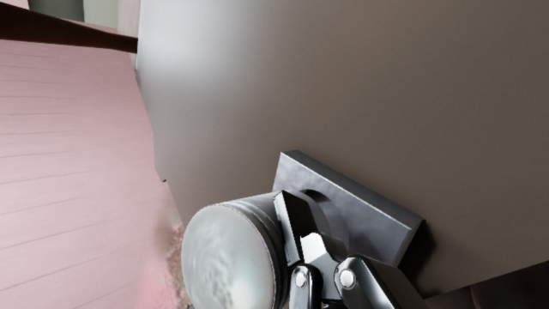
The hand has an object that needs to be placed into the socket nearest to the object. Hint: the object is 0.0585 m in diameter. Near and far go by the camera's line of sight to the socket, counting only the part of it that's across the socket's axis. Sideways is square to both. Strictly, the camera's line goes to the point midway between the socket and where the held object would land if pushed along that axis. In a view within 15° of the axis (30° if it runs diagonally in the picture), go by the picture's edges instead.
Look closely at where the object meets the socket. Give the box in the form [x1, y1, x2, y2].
[120, 29, 400, 309]
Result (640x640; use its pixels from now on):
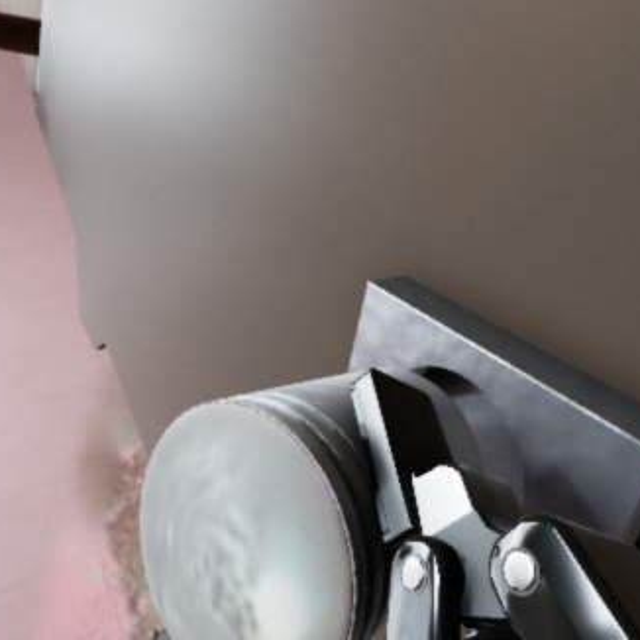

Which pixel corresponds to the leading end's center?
(391, 462)

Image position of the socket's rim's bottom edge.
(488, 544)

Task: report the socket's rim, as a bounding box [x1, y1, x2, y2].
[379, 365, 524, 545]

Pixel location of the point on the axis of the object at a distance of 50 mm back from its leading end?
(287, 518)

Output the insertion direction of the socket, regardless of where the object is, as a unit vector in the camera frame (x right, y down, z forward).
[0.74, -0.11, 0.67]

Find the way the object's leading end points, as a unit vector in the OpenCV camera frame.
[0.54, 0.03, 0.84]

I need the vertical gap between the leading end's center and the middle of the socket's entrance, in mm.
22.0 mm

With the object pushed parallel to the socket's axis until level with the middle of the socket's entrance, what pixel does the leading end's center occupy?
(436, 440)

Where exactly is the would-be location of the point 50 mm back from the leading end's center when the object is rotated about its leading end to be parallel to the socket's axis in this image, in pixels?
(250, 531)

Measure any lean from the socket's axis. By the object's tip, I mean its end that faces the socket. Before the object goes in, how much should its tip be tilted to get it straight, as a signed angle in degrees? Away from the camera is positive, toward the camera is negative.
-18°

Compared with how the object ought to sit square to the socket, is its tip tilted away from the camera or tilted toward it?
Away from the camera
